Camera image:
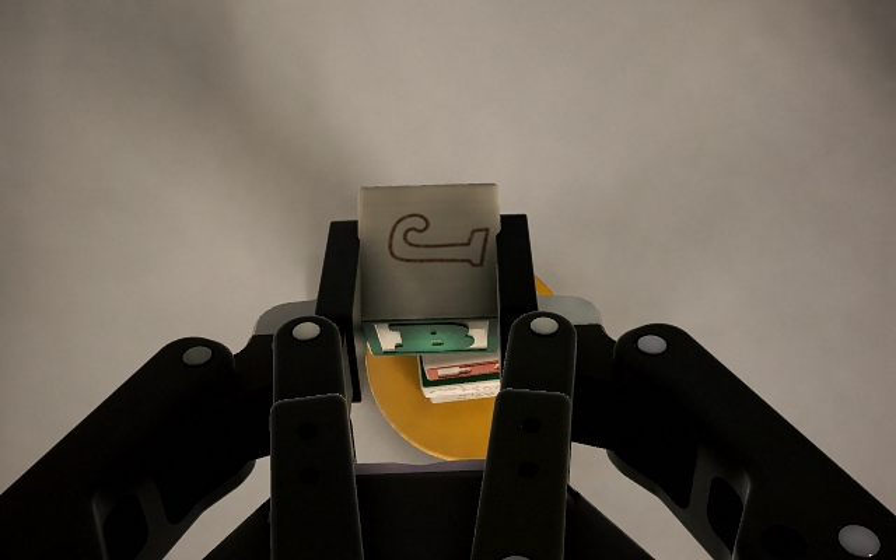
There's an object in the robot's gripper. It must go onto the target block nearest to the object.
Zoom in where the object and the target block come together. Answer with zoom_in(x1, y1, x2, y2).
zoom_in(260, 140, 640, 520)
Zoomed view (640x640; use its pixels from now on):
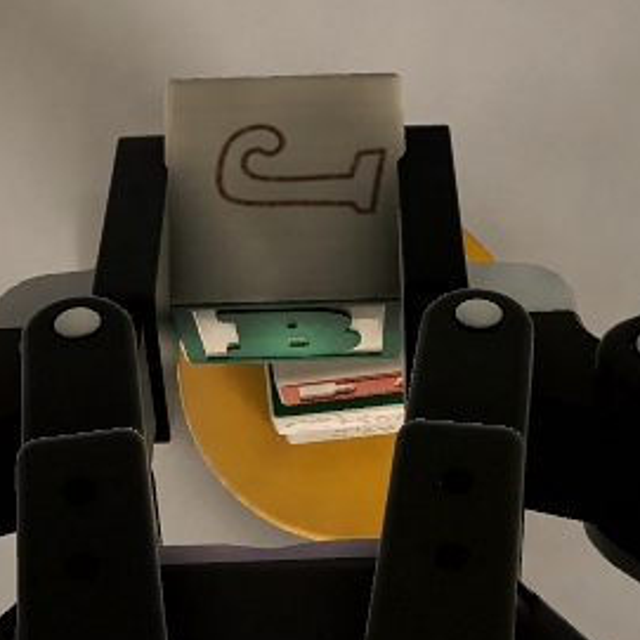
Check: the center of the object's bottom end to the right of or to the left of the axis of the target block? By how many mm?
10.3 mm left
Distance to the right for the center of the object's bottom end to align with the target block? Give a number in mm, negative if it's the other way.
+10.3
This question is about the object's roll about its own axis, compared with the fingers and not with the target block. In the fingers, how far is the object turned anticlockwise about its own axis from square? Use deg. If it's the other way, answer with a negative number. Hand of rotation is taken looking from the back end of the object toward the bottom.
0
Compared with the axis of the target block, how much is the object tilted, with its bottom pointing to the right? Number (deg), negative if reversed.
+1
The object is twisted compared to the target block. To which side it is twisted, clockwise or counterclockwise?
Clockwise
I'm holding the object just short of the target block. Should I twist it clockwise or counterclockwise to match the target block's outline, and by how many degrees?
Counterclockwise, 6 degrees.
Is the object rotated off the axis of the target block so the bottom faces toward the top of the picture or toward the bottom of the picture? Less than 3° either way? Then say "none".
down
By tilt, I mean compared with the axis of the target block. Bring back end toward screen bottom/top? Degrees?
Toward screen bottom, 8°
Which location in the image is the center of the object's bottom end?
(293, 260)
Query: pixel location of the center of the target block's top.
(364, 272)
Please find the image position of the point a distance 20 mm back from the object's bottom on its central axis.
(287, 211)
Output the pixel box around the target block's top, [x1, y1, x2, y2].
[250, 158, 482, 388]
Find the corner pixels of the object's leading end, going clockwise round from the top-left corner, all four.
(186, 163), (395, 157), (404, 361), (186, 367)
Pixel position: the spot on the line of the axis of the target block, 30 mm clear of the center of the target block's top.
(369, 231)
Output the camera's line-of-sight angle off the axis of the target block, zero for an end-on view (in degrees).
10
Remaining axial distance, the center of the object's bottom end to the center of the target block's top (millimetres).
Unclear from nearly end-on: roughly 0 to 16 mm. A look from the side would settle it.
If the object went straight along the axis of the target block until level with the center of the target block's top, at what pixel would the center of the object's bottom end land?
(294, 270)
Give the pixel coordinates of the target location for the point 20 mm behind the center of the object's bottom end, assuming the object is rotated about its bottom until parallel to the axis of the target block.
(289, 232)
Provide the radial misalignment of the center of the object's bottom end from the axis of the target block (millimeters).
10.3
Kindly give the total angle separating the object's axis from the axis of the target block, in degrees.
8
